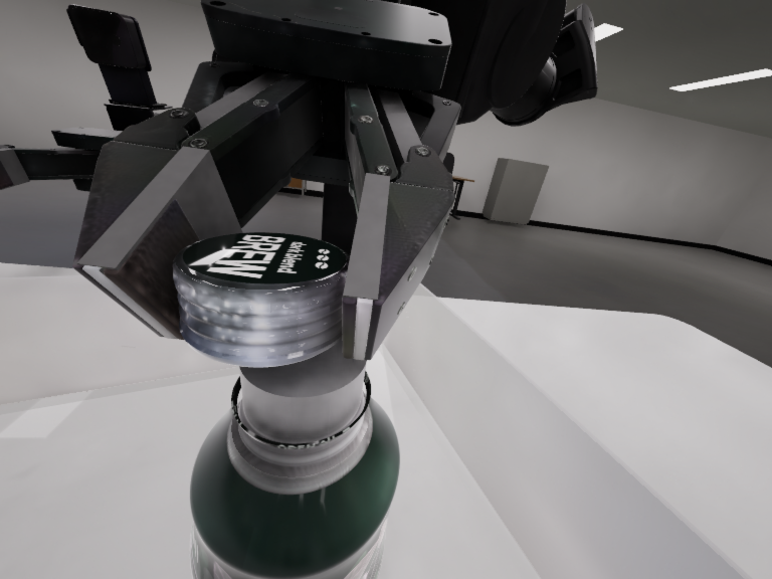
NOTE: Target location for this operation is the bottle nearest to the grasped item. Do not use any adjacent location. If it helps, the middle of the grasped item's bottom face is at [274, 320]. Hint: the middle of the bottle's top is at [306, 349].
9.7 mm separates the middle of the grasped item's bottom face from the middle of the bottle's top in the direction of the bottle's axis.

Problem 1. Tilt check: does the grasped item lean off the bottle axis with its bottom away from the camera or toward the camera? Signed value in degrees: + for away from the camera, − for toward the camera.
-1

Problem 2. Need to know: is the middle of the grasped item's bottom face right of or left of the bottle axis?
Left

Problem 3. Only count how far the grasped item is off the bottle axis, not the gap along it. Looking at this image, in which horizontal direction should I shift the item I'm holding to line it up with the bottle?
To the right.
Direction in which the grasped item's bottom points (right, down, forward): [-0.14, 0.90, 0.42]
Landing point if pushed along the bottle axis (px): [275, 350]
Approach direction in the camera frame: [-0.15, 0.89, 0.43]
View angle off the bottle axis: 51 degrees
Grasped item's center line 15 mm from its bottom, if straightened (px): [273, 265]
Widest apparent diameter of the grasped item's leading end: 166 px
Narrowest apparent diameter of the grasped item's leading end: 83 px
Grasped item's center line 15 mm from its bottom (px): [273, 264]
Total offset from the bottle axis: 8.2 mm
